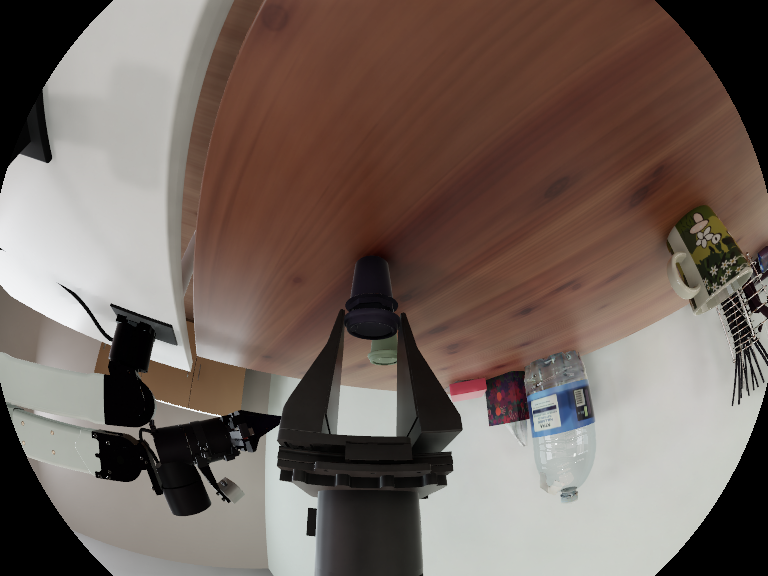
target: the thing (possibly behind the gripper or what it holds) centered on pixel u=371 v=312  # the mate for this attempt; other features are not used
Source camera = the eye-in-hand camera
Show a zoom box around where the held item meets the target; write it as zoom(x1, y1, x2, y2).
zoom(330, 250, 430, 350)
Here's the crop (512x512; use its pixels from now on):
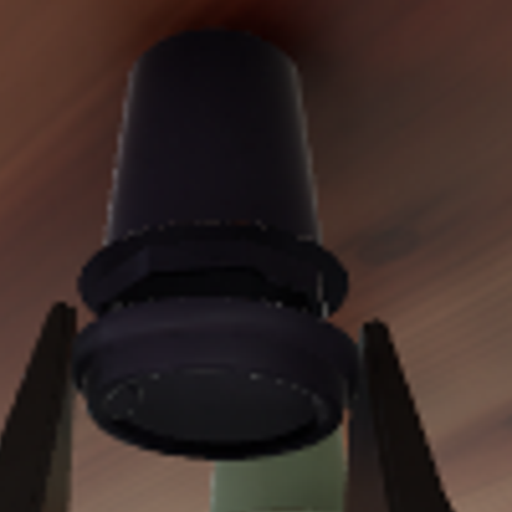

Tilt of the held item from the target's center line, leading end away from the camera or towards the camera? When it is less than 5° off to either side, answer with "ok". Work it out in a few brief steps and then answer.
Leading end at [216, 362]
10 mm back along its center line: [213, 439]
If it were straight, that would be at [216, 438]
The difference has a component of 0.1 px away from the camera
At about 3.04 px/mm, that's 0.1 / 3.04 = 0.0 mm
Its tail end leans asin(0.0 / 10) = 0° that way
Answer: ok

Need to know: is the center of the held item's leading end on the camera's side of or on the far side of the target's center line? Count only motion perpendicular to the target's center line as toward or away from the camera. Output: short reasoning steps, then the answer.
Leading end at [216, 362], target at [212, 320]
Gap along the axis ≈ 9.3 mm
Pushed straight on, it lands at [216, 295]
Its miss has a component of 25.0 px towards the camera
Scale that way ≈ 3.52 px/mm
Offset = 25.0 / 3.52 = 7.1 mm
Answer: camera's side
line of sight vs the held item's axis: 66°
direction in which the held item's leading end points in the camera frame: [0.01, -0.86, 0.52]
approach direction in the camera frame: [-0.02, -0.85, 0.52]
